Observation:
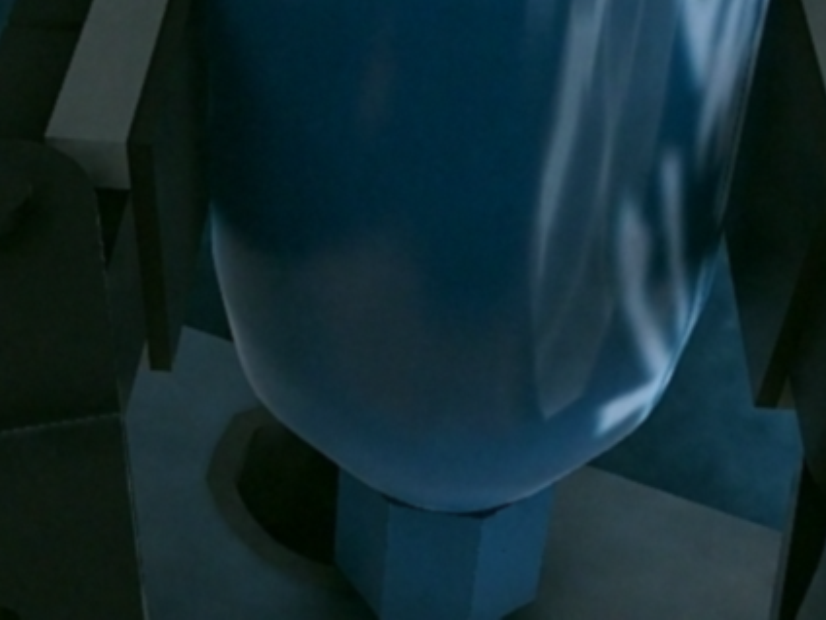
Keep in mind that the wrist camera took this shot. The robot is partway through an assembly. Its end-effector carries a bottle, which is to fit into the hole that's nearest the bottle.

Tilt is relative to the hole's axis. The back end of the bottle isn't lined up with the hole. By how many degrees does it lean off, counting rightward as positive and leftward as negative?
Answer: -12°

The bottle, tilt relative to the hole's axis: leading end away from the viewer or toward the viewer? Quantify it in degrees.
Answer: 8° away

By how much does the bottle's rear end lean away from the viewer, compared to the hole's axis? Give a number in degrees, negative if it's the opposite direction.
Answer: -8

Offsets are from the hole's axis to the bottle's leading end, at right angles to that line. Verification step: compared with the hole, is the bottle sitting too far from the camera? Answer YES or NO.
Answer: NO
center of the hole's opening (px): [342, 487]
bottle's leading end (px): [441, 548]
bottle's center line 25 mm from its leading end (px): [458, 360]
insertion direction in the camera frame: [-0.30, 0.84, 0.46]
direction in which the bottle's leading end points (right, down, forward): [-0.07, 0.83, 0.55]
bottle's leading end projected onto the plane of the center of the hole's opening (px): [432, 568]
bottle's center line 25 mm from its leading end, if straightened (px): [520, 355]
